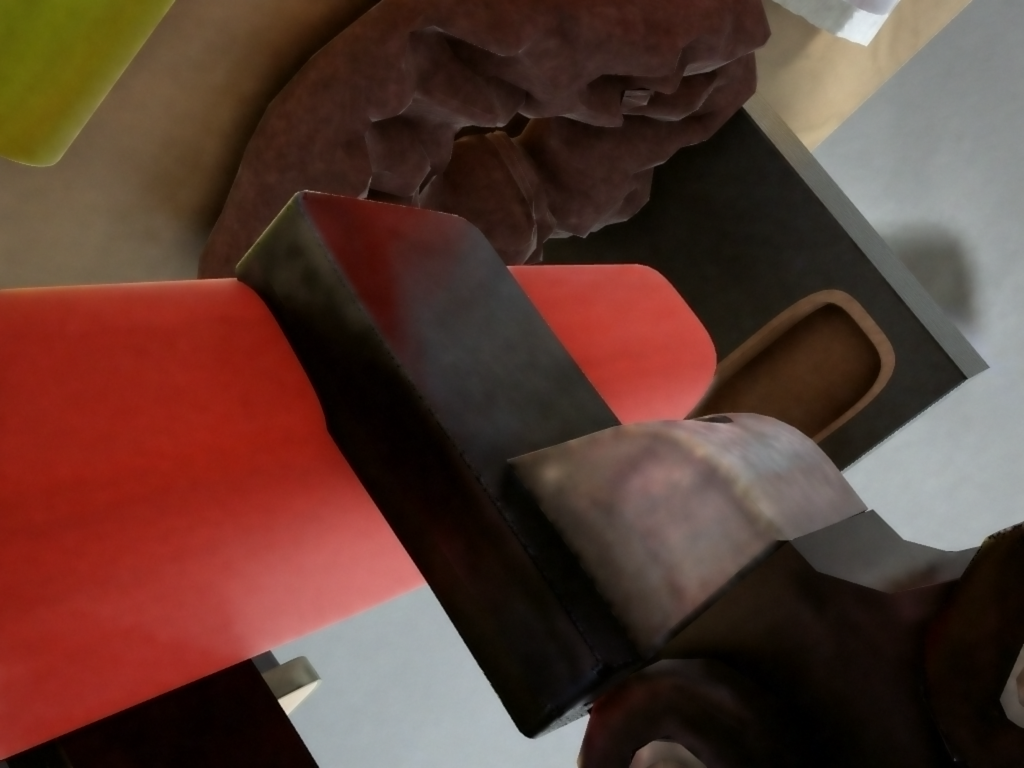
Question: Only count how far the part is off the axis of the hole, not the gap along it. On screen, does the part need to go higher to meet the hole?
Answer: No

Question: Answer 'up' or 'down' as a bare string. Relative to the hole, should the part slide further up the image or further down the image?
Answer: down

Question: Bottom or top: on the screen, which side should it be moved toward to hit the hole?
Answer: bottom

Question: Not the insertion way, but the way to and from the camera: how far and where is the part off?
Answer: 7 mm too close to the camera

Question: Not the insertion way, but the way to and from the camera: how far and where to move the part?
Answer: 7 mm farther from the camera
